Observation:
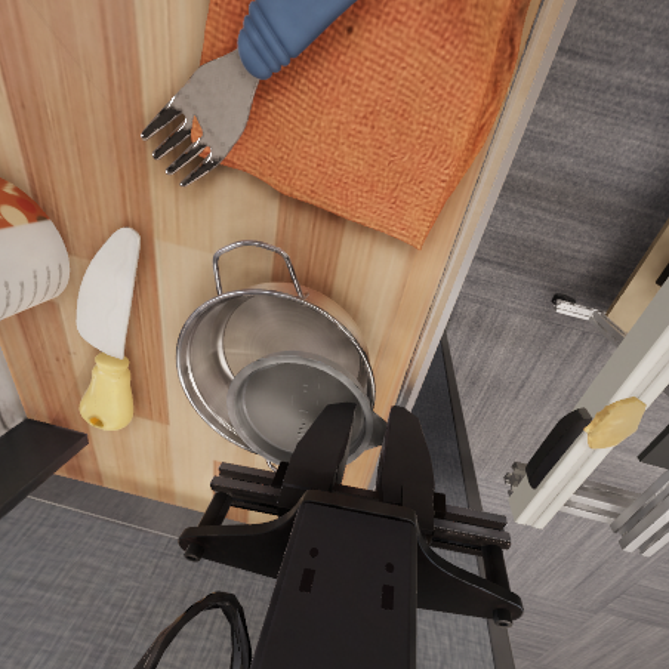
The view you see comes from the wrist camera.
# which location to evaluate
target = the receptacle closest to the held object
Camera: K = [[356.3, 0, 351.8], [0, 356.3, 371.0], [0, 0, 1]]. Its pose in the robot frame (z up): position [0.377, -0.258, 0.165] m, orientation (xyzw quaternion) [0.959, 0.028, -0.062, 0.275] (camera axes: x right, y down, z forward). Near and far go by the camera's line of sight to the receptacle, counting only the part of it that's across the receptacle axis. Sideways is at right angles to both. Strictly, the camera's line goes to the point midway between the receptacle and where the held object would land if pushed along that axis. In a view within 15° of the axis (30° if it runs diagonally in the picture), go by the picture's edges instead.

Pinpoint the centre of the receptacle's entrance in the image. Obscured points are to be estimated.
(273, 388)
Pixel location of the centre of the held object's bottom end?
(303, 408)
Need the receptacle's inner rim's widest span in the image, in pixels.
200 px
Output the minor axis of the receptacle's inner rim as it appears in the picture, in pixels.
153 px
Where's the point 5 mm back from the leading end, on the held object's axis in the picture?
(300, 415)
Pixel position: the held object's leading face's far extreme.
(281, 450)
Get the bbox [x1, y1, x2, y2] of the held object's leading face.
[238, 349, 370, 457]
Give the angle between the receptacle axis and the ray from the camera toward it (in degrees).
40 deg
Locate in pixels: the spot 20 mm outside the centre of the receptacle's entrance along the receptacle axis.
(258, 414)
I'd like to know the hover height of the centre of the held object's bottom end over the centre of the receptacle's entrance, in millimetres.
11.1 mm
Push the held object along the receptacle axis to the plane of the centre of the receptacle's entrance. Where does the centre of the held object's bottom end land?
(309, 394)
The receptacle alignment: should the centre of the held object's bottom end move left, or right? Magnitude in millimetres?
left, 16.5 mm
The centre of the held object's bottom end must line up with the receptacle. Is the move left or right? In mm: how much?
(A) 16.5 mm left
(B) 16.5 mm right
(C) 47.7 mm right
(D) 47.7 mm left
A
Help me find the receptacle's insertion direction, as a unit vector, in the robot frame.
[0.00, 0.00, -1.00]
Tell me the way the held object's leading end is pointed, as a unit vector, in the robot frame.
[0.00, 0.00, -1.00]
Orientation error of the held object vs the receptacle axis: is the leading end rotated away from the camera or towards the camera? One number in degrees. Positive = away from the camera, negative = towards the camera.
0
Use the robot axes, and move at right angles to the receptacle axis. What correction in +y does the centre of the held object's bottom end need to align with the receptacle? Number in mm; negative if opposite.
1.8
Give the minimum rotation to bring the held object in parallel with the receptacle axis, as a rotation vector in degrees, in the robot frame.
[0, 0, 0]
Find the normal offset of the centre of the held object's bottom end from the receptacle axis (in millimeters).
17.5 mm
